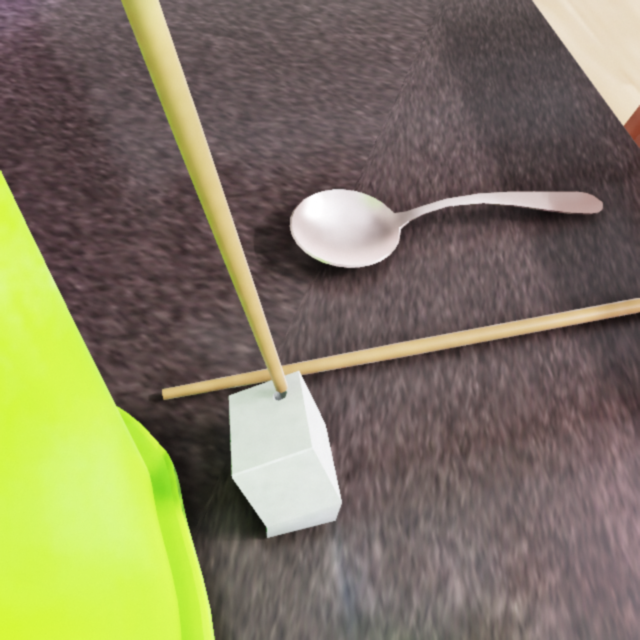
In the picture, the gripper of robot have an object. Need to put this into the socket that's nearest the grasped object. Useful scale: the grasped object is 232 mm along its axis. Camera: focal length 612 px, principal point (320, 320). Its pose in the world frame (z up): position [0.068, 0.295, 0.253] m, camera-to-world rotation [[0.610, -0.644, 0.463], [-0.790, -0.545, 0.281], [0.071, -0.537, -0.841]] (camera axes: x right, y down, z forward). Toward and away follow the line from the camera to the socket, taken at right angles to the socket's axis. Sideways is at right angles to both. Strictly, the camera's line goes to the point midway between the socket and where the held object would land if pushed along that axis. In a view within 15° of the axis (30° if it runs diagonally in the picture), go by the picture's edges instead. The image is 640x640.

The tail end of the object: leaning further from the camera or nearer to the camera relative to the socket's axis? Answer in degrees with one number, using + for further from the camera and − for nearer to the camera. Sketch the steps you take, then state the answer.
If it were straight, the object would be seen about 49° from end-on
It's seen about 37° from end-on
Its tail end leans 49 - 37 = 12° nearer to the camera, so its leading end points further from the camera
Answer: -12
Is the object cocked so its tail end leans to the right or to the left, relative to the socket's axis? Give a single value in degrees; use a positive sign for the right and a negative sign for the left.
5
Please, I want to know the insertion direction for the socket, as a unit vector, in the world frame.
[0.00, -0.48, -0.88]
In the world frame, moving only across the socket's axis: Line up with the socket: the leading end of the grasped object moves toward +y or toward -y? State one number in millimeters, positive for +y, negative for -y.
0.0
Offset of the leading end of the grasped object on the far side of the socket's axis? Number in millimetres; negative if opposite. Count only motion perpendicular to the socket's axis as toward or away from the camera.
0.9
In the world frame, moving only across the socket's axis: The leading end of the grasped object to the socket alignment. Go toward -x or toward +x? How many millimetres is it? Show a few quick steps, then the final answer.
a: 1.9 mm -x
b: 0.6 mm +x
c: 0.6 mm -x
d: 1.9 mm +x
Move to the right ≈ -1.7 mm, along [0.89, -0.40, 0.22]
Move further from the camera ≈ -0.9 mm, along [0.46, 0.78, -0.43]
x: -1.7 × 0.89 + -0.9 × 0.46 = -1.9 mm
Answer: a
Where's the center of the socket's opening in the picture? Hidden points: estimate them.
(279, 394)
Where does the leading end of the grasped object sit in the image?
(281, 387)
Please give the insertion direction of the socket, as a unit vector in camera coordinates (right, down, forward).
[0.32, 0.73, 0.60]
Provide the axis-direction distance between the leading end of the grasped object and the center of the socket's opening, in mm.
1.7
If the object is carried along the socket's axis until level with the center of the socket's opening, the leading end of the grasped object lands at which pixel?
(283, 390)
